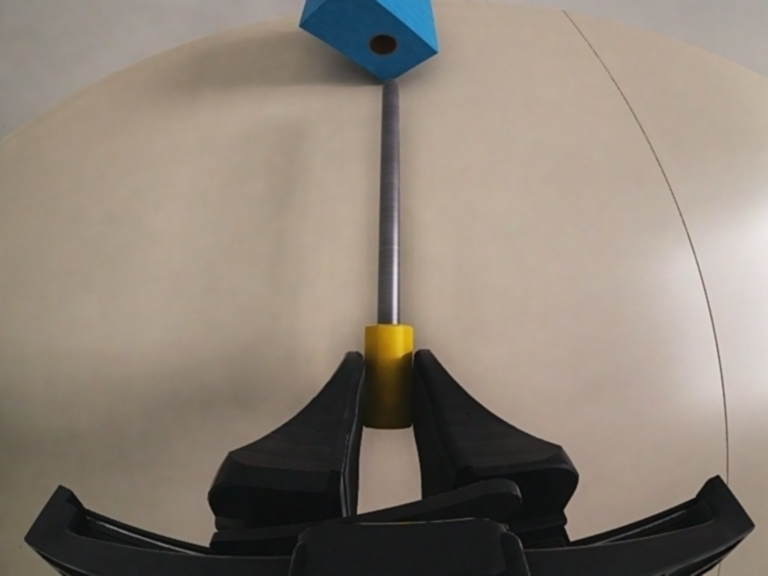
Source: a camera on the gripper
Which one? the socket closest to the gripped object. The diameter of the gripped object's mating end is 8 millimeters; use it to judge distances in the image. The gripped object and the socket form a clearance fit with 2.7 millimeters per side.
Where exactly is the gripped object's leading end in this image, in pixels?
[390, 81]

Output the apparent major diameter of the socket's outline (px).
26 px

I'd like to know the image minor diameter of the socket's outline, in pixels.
19 px

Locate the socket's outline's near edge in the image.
[383, 35]

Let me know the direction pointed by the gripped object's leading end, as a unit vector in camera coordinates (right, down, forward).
[0.01, -0.97, 0.23]

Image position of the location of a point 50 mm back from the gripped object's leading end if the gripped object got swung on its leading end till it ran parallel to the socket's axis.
[391, 167]

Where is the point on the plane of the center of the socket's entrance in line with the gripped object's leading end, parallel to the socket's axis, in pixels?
[390, 47]

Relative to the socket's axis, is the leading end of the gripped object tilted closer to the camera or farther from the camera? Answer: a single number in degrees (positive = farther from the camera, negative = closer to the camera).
+1

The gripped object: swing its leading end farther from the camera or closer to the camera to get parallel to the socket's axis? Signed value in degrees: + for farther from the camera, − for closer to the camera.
-1

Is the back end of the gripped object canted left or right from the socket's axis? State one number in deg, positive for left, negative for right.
+1

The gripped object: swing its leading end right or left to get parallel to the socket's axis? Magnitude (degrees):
left, 1 degree

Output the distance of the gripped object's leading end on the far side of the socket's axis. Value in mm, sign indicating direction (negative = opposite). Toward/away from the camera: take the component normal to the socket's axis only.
+1.7

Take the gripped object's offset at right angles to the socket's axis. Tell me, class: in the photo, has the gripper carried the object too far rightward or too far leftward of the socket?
It has carried it too far rightward.
